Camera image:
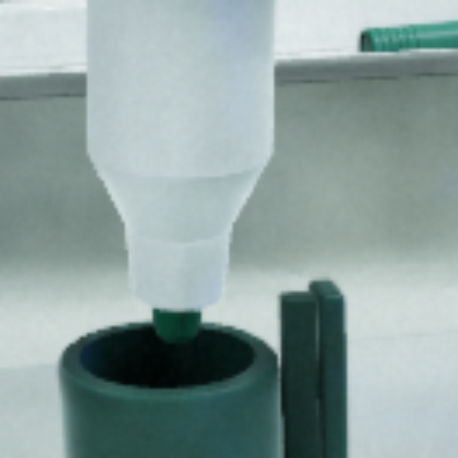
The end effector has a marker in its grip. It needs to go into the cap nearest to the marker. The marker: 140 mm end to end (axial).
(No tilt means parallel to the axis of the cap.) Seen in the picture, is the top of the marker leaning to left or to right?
right
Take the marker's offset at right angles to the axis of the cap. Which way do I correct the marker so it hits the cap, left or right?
left
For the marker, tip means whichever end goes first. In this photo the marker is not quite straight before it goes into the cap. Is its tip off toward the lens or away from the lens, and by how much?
Away from the lens, 5°
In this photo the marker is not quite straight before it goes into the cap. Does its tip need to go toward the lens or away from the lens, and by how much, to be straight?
Toward the lens, 5°
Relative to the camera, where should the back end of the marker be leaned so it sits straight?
Away from the camera
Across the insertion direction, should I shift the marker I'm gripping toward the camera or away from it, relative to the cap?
I should shift it away from the camera.
